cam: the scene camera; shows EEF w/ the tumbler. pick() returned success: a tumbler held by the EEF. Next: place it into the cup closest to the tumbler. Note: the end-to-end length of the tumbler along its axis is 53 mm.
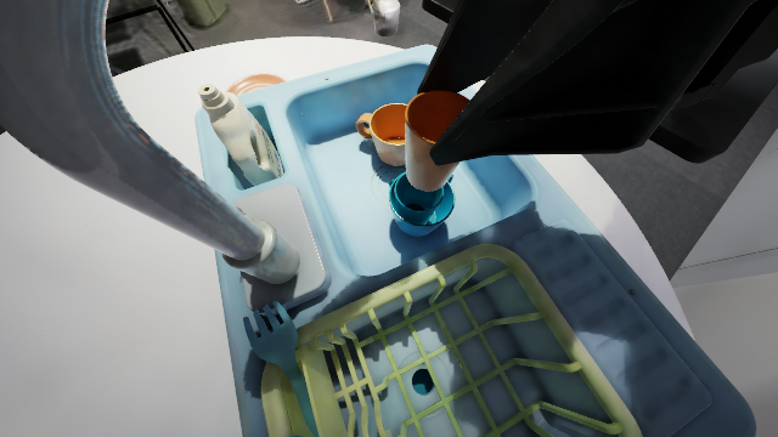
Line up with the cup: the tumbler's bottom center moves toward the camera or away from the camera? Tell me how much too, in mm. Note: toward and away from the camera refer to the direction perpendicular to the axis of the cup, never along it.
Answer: away, 2.2 mm
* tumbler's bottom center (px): (426,174)
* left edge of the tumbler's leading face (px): (406,169)
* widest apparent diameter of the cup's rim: 46 px
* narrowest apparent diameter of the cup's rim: 39 px
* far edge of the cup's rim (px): (423,171)
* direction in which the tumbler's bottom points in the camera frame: [-0.03, 0.42, 0.91]
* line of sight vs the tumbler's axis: 37 degrees
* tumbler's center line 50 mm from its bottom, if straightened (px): (440,119)
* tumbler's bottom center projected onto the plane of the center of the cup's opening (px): (422,192)
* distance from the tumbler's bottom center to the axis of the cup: 3.6 mm
